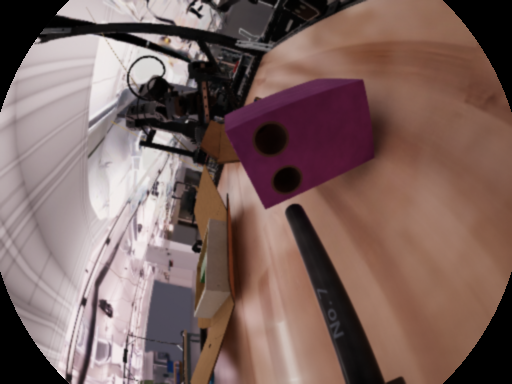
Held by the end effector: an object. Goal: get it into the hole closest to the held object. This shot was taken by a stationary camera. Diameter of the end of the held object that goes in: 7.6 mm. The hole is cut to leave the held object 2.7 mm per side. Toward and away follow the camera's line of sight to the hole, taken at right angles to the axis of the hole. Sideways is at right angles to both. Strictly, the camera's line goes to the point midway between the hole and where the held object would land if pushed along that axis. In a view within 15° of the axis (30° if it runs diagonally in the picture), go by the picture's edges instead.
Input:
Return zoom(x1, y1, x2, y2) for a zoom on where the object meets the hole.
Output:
zoom(220, 140, 360, 280)
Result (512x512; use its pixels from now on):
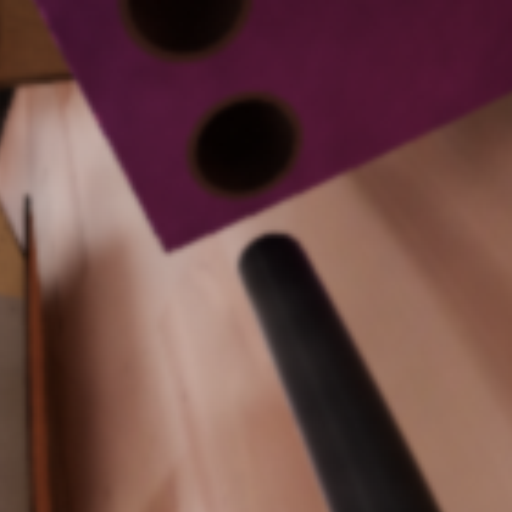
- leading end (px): (265, 250)
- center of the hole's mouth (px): (246, 147)
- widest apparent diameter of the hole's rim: 104 px
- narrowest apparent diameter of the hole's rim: 87 px
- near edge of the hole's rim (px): (223, 108)
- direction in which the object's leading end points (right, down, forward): [-0.13, -0.53, 0.84]
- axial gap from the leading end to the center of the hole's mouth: 0.0174 m
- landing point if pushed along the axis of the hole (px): (220, 168)
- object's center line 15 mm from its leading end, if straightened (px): (317, 351)
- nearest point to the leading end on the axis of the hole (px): (296, 226)

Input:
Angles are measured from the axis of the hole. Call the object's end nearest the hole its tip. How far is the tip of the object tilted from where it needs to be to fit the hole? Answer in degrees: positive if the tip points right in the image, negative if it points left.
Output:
+2°

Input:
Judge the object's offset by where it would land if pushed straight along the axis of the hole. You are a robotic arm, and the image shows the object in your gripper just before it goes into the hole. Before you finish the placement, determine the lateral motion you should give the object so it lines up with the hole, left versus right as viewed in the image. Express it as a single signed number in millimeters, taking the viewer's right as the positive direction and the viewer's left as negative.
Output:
+4.0 mm

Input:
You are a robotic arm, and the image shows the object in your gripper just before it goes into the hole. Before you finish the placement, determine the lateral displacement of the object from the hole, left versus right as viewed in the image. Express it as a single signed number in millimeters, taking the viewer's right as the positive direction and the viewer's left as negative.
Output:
-4.0 mm

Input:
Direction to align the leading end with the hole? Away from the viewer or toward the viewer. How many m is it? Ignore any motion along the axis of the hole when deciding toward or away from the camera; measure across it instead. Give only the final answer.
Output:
0.0007 m toward
